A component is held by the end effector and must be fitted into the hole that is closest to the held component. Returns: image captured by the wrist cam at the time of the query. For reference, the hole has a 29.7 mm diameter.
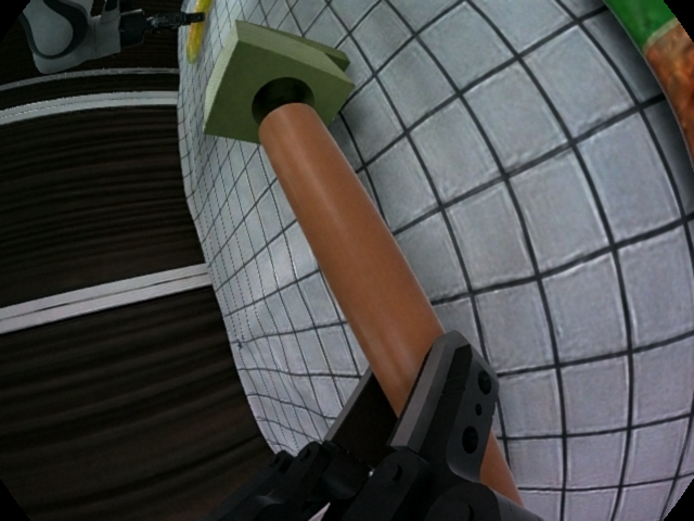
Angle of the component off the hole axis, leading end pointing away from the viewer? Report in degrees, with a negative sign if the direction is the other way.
-14

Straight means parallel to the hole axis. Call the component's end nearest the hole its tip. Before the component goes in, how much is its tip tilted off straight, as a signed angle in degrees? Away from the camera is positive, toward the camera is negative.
-14°

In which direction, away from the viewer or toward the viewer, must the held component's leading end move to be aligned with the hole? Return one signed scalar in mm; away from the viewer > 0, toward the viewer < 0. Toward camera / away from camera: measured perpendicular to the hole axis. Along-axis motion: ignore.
-0.3

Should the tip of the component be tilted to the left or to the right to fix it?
The tip should be tilted to the right.

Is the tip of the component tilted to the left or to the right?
The tip is tilted to the left.

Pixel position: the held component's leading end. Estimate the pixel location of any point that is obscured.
[287, 125]

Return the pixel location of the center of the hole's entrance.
[283, 105]

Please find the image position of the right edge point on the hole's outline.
[313, 94]

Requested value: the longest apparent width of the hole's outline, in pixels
64 px

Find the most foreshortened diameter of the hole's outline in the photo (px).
53 px

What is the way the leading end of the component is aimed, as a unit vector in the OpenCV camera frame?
[-0.45, -0.87, 0.22]

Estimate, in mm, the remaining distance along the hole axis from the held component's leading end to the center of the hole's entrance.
17.5 mm

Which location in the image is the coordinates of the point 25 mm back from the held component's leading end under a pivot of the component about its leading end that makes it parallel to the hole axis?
[301, 160]

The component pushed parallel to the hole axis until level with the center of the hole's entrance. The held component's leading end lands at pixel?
[280, 107]

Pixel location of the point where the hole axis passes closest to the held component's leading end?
[290, 124]
